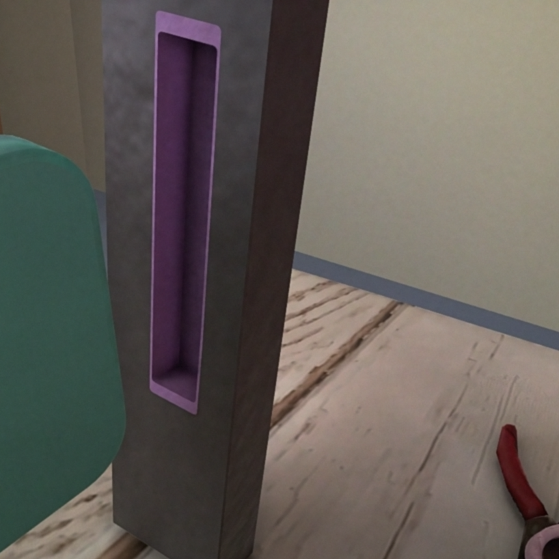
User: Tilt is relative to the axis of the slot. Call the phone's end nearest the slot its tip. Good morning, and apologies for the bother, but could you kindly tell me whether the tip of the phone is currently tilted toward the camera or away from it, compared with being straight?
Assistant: Toward
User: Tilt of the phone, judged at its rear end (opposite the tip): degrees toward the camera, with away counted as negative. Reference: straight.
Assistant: -6°
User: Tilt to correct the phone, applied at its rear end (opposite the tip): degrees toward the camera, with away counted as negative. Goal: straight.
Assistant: 6°
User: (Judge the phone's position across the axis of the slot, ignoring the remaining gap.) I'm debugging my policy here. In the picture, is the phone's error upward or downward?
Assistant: Downward
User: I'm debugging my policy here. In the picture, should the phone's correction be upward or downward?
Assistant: Upward
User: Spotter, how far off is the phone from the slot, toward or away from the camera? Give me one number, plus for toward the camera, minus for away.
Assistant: -10.3 mm
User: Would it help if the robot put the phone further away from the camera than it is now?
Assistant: No
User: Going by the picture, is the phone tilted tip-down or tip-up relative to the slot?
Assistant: tip-up
